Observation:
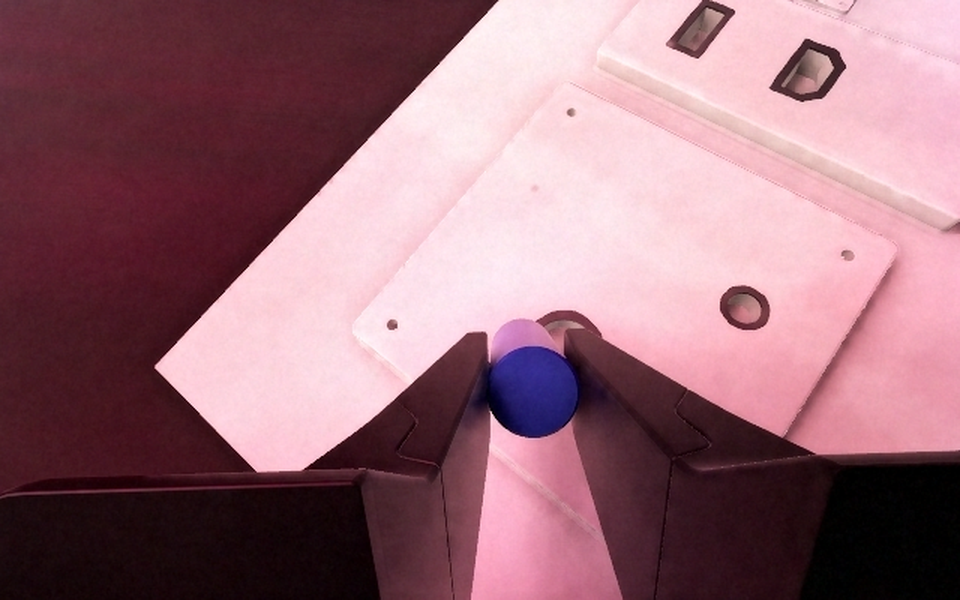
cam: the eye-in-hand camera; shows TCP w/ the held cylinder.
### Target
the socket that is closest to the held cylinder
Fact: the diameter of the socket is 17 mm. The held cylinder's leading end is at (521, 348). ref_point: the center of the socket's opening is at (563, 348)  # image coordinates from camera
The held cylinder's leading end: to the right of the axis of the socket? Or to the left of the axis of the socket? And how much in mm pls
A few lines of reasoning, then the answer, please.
Bottom at (521, 348), socket at (563, 348)
Gap along the axis ≈ 7.4 mm
Pushed straight in, it lands at (523, 355)
Its miss has a component of 40.5 px to the left
Scale that way ≈ 3.65 px/mm
Offset = 40.5 / 3.65 = 11.1 mm
=> left, 11.1 mm
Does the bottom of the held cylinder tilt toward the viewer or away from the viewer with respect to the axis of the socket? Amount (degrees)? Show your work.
Bottom at (521, 348)
30 mm back along its center line: (527, 370)
If it were straight, that would be at (512, 310)
The difference has a component of 56.7 px toward the viewer
At about 4.59 px/mm, that's 56.7 / 4.59 = 12.4 mm
Its rear end leans asin(12.4 / 30) = 24° that way, so its bottom points away from the viewer
=> away, 24 deg
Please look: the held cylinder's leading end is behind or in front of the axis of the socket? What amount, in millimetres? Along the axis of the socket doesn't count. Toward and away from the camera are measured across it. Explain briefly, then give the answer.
Bottom at (521, 348), socket at (563, 348)
Gap along the axis ≈ 7.4 mm
Pushed straight in, it lands at (523, 355)
Its miss has a component of 3.2 px toward the viewer
Scale that way ≈ 3.52 px/mm
Offset = 3.2 / 3.52 = 0.9 mm
=> in front, 0.9 mm
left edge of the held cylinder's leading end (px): (491, 352)
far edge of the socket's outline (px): (559, 319)
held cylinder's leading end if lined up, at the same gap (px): (563, 341)
